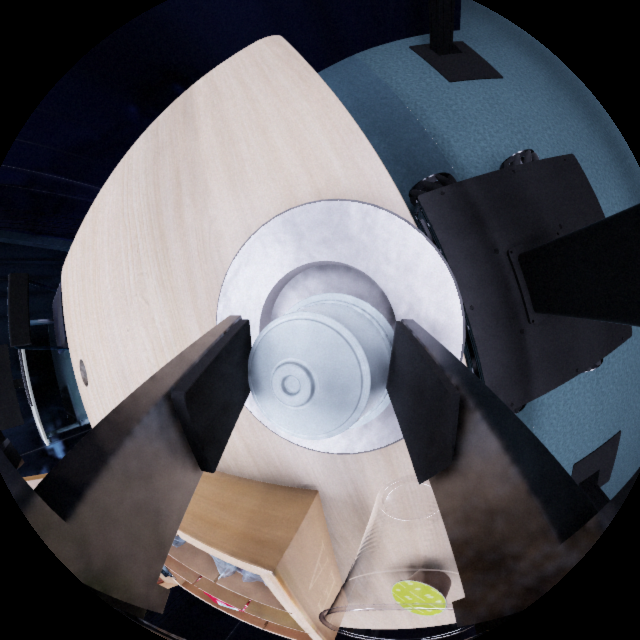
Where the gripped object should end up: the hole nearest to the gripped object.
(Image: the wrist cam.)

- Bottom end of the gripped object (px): [330, 363]
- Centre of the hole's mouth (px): [322, 334]
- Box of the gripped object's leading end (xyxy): [269, 293, 402, 428]
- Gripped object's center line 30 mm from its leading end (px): [300, 380]
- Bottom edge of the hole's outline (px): [322, 403]
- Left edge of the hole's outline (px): [259, 331]
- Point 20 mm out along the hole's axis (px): [304, 342]
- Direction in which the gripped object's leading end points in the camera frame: [0.32, 0.01, 0.95]
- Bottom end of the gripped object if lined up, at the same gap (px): [318, 336]
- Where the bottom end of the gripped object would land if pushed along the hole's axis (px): [333, 360]
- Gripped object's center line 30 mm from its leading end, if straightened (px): [301, 390]
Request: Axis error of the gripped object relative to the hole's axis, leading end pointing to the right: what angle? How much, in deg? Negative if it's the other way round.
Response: 1
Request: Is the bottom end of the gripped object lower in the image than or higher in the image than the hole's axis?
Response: Lower
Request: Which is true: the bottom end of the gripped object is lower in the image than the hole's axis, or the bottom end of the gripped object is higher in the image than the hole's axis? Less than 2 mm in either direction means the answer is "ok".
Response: Lower
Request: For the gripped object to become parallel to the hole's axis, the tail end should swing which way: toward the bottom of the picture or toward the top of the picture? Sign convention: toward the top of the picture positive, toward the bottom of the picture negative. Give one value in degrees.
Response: -5
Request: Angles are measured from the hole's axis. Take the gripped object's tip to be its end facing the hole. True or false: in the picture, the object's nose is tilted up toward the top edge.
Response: False
